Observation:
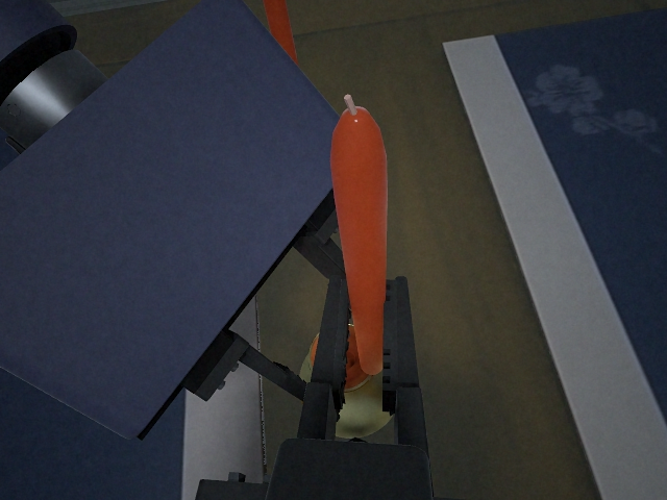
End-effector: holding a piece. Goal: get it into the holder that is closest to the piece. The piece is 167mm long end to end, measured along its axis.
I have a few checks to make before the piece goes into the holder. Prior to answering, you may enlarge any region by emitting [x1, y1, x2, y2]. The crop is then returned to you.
[250, 220, 470, 440]
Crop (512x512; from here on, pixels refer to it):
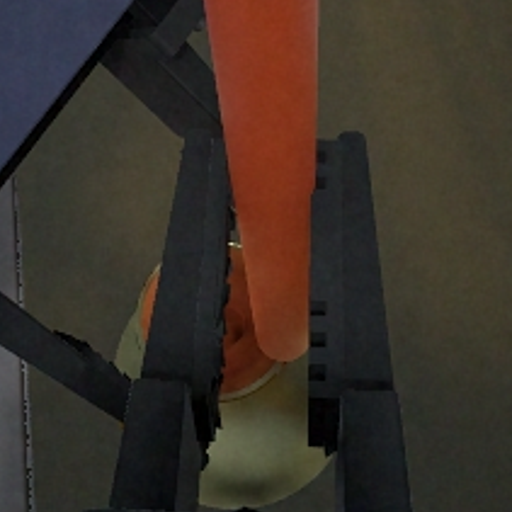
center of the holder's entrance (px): [215, 317]
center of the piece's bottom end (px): [283, 334]
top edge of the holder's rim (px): [214, 248]
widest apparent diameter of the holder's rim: 144 px
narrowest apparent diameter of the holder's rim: 141 px
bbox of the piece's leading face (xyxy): [256, 307, 311, 362]
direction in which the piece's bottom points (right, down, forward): [0.09, 0.47, 0.88]
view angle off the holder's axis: 14.1°

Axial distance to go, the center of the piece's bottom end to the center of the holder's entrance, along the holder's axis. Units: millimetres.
Unclear from nearly end-on: probably 0 to 7 mm. A look from the side would settle it.
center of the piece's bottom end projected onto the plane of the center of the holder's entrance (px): [283, 337]

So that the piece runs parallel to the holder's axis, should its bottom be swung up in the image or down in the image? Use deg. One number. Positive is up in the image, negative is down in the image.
0.6

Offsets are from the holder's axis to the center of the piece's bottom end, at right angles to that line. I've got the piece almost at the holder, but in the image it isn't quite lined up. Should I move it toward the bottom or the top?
top

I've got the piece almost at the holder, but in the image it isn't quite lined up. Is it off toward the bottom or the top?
bottom
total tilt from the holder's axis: 0.7°
